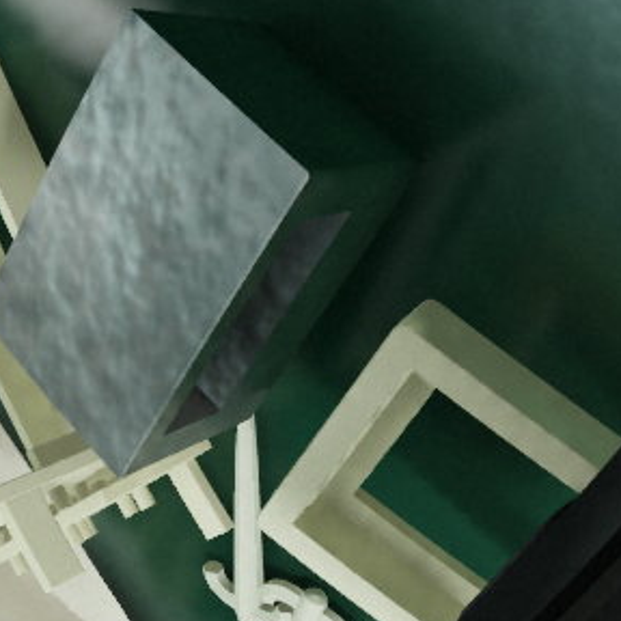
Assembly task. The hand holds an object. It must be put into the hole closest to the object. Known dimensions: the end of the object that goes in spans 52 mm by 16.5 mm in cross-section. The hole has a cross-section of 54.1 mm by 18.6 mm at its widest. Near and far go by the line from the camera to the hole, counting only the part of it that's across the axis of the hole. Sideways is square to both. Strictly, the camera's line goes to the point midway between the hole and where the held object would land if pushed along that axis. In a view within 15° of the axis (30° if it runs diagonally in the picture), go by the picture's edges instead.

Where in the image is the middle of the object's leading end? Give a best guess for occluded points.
(337, 412)
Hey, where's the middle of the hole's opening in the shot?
(253, 327)
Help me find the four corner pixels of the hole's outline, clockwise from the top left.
(298, 221), (352, 210), (219, 411), (162, 436)
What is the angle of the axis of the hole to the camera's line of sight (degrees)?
72 degrees
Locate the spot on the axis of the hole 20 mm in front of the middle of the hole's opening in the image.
(330, 400)
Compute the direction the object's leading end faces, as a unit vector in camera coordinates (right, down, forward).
[-0.79, -0.58, 0.17]
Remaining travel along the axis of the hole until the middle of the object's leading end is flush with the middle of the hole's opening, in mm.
22.5 mm
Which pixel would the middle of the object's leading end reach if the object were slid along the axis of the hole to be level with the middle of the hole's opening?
(251, 329)
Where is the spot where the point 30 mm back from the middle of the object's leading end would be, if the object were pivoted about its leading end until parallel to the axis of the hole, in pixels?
(462, 525)
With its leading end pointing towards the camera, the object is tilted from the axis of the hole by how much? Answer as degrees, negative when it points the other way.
7
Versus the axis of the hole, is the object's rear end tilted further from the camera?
yes
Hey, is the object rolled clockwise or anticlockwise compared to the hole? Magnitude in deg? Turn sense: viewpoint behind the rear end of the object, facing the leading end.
clockwise, 1 degree
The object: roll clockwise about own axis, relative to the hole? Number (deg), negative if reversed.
1
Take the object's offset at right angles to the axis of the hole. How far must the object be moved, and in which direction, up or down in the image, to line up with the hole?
0.7 mm up
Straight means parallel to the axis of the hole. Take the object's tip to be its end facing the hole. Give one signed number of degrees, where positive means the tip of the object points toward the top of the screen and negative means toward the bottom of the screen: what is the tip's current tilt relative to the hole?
-5
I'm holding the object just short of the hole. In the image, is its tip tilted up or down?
Down
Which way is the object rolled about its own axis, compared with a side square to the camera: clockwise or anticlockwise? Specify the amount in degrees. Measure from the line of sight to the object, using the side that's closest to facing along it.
anticlockwise, 31 degrees
